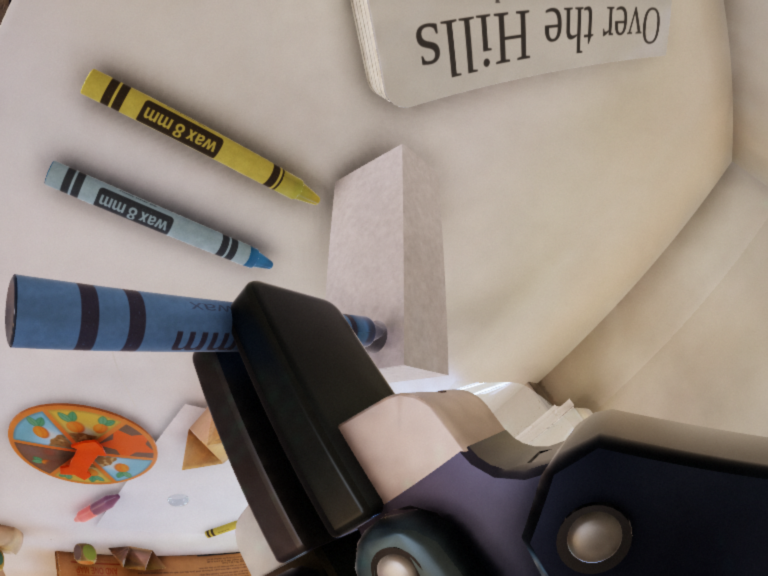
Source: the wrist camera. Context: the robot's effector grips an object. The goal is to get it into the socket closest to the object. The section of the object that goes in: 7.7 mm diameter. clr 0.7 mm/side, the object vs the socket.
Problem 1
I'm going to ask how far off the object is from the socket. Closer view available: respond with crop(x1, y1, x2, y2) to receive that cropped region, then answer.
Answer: crop(330, 280, 430, 380)
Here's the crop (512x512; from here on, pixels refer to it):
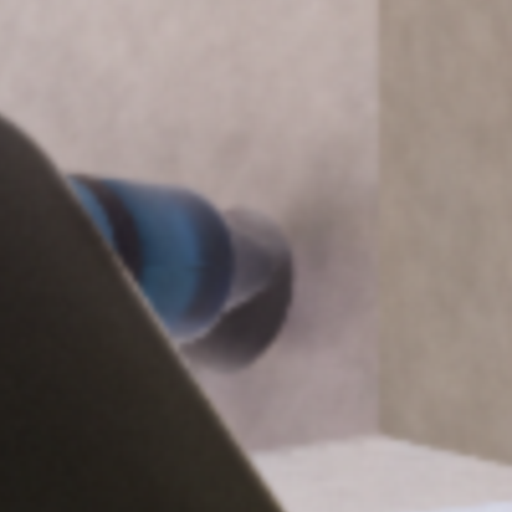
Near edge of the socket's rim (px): (288, 309)
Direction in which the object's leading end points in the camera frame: [0.45, 0.11, 0.88]
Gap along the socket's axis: 0.2 mm

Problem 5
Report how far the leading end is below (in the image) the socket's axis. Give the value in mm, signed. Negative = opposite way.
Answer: -1.7

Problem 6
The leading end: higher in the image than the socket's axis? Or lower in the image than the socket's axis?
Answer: Higher
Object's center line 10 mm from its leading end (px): (159, 263)
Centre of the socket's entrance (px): (228, 290)

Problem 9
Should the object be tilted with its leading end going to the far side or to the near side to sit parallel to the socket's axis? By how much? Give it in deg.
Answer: Near side, 18°

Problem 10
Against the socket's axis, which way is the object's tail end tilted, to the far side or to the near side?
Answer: Near side
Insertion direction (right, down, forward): [0.66, 0.29, 0.69]
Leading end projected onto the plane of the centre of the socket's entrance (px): (259, 266)

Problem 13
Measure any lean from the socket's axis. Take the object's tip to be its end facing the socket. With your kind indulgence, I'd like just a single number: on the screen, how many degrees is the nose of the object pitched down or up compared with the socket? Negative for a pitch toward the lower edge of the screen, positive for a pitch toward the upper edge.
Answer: +8°

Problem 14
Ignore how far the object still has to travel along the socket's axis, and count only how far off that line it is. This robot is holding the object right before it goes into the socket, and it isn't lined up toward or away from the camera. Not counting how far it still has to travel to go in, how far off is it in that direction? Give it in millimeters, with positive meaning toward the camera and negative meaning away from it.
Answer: +1.6 mm
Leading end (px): (256, 266)
